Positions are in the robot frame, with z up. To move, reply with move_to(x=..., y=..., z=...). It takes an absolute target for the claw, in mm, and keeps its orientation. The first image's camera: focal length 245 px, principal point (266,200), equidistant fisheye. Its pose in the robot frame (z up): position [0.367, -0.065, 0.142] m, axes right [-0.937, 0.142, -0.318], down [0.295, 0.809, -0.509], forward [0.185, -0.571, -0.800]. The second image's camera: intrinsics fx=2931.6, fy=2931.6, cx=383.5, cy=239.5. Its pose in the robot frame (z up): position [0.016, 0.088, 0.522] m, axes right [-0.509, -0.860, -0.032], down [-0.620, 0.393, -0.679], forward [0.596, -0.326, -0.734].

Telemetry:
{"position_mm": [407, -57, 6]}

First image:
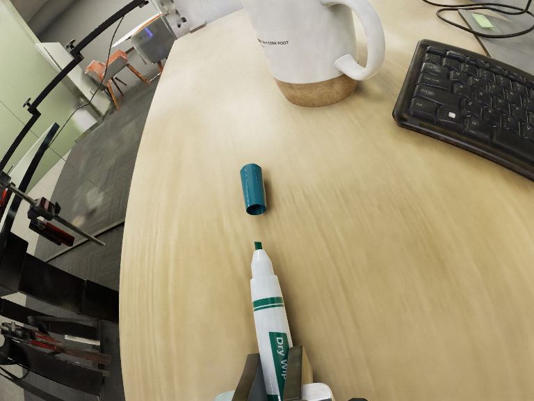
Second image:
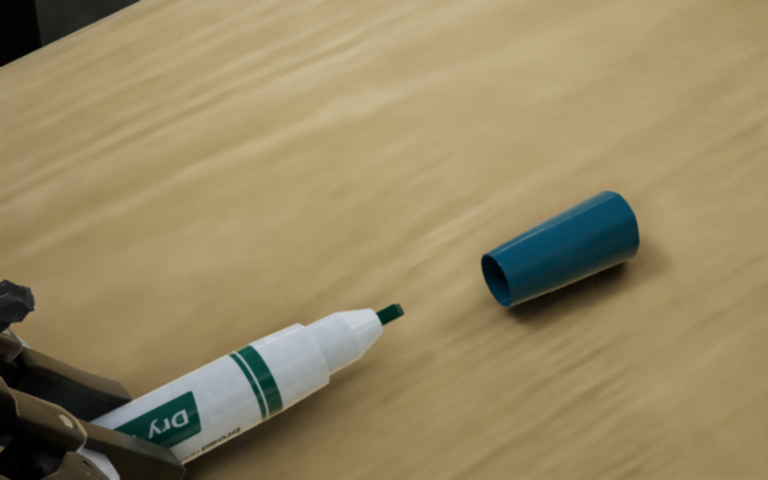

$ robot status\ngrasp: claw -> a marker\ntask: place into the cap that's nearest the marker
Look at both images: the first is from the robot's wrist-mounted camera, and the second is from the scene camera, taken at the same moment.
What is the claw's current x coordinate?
407 mm

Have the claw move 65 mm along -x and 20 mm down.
move_to(x=342, y=-57, z=-14)

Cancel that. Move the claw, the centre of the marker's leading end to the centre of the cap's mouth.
move_to(x=406, y=-82, z=1)
